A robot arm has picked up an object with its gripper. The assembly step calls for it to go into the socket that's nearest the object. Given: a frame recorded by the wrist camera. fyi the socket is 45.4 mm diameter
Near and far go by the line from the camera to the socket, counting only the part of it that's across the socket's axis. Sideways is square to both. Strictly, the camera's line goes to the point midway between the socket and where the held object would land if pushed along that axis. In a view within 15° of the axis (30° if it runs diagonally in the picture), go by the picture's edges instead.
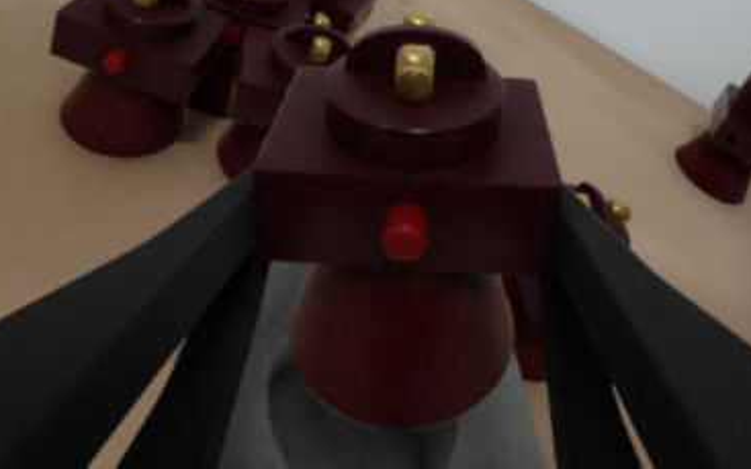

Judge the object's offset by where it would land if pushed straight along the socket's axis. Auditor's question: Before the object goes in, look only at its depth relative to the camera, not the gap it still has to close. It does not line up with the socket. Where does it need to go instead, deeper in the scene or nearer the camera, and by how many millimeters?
Deeper in the scene, 6.1 mm
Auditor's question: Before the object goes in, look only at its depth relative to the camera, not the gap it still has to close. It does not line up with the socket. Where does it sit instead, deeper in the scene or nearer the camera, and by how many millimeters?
Nearer the camera, 6.1 mm
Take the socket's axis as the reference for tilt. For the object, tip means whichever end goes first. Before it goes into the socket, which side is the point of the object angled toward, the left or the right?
It's angled toward the right.
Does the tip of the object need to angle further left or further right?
Further left
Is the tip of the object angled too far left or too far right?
Too far right
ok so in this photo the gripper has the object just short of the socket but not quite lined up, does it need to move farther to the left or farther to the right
farther to the right
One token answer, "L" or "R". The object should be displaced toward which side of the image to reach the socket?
R
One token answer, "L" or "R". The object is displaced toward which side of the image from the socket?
L
